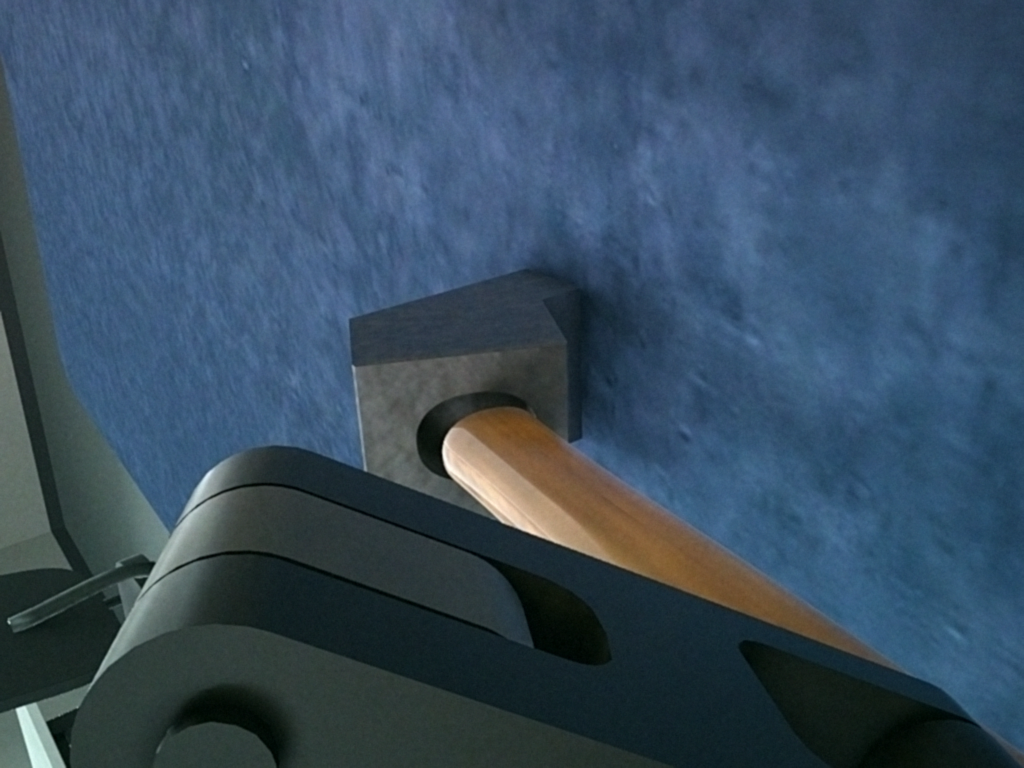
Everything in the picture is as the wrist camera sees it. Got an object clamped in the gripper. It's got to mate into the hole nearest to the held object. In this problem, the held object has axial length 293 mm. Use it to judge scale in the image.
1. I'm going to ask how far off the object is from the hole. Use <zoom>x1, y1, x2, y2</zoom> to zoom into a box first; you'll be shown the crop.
<zoom>280, 270, 750, 740</zoom>
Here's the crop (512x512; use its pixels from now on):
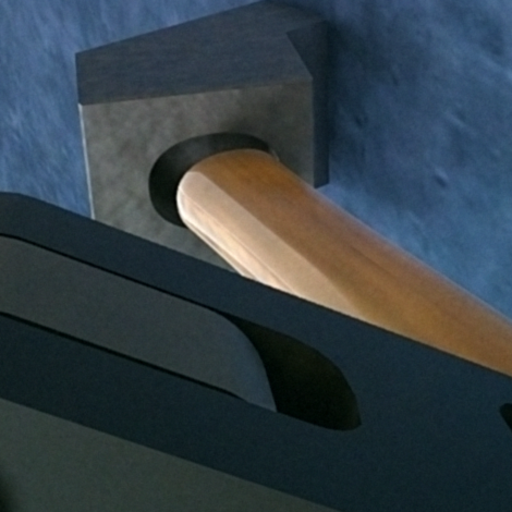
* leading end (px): (229, 190)
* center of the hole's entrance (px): (215, 181)
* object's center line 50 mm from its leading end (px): (312, 259)
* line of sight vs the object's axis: 25.0°
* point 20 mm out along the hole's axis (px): (227, 221)
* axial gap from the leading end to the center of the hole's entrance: 5 mm
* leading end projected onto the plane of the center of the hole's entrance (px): (226, 180)
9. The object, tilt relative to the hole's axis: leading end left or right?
left
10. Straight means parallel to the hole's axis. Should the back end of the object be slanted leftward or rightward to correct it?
It should be slanted leftward.
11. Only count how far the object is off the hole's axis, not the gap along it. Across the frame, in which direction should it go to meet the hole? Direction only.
left
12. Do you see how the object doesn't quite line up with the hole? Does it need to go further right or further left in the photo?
It needs to go further left.
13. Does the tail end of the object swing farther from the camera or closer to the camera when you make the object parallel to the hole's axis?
farther
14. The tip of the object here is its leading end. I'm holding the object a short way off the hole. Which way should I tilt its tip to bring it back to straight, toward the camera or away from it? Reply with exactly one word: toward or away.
toward
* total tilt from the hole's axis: 14.7°
